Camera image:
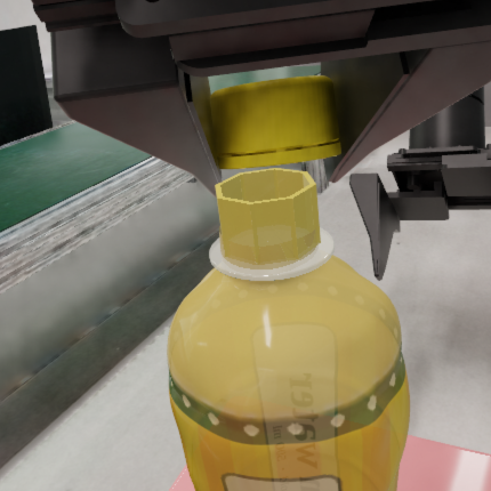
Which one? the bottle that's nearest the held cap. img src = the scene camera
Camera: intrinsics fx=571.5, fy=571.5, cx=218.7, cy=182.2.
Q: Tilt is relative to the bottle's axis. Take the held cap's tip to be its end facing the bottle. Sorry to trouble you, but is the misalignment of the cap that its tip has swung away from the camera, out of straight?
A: No
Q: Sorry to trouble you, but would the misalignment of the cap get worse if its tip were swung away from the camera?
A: No
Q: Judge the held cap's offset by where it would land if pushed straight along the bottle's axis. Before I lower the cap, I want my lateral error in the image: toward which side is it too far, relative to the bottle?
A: The right.
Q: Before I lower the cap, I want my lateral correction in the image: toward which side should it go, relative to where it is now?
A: The left.
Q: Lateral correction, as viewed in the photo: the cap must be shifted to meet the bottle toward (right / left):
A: Left
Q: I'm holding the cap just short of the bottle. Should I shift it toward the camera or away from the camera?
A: I should shift it toward the camera.
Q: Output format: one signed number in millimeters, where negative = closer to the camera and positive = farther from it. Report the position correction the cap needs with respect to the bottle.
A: -4.5
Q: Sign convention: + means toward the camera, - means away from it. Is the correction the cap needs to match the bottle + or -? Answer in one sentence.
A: The correction is +.
